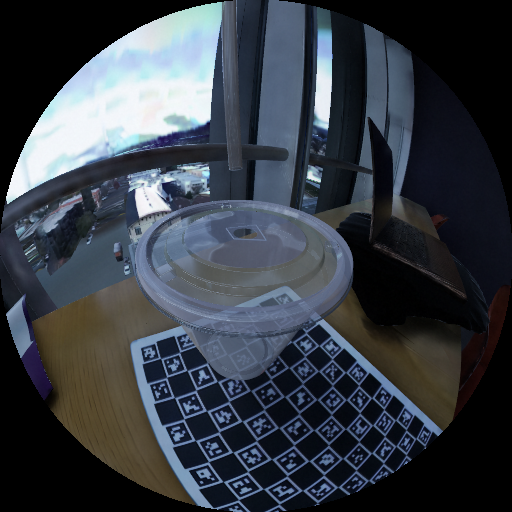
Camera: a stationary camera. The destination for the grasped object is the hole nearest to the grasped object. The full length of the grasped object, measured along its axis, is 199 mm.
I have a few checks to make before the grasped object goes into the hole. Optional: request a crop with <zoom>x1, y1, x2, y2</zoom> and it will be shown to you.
<zoom>160, 30, 390, 260</zoom>
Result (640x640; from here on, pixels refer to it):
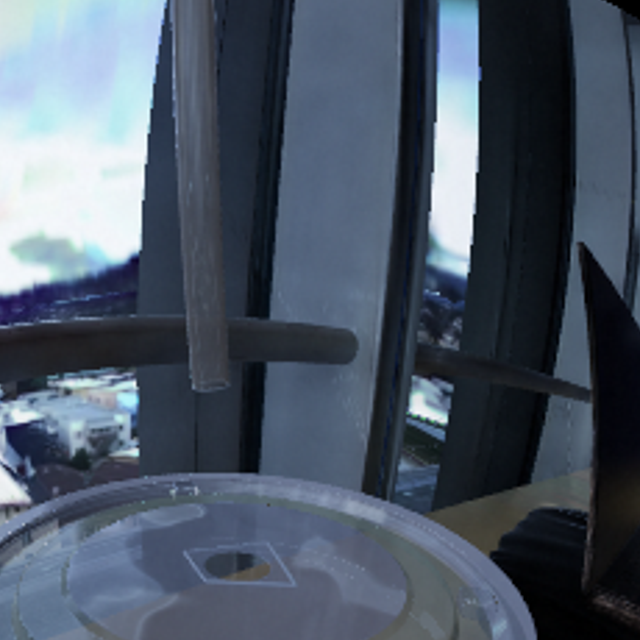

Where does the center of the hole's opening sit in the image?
x=246, y=561

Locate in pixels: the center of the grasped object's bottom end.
x=211, y=386

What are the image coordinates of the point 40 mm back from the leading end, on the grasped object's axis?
x=197, y=137

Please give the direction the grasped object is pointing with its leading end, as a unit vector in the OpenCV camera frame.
[0.02, 0.73, 0.68]

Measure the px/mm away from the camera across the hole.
2.7

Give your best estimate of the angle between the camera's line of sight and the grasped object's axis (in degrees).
76°

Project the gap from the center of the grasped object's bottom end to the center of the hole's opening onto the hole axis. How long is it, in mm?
28.0 mm

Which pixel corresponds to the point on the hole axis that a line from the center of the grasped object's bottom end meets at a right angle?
x=254, y=391

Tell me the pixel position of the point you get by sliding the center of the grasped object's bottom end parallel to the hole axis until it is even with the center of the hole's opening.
x=208, y=546

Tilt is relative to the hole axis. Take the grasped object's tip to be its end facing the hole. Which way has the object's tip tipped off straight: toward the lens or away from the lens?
Away from the lens, by 8°.

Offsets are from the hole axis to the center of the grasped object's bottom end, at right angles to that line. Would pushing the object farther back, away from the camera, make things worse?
Yes

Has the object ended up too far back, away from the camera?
Yes

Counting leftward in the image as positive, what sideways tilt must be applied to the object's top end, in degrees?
-5°

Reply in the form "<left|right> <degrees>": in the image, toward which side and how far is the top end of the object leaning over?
left 5
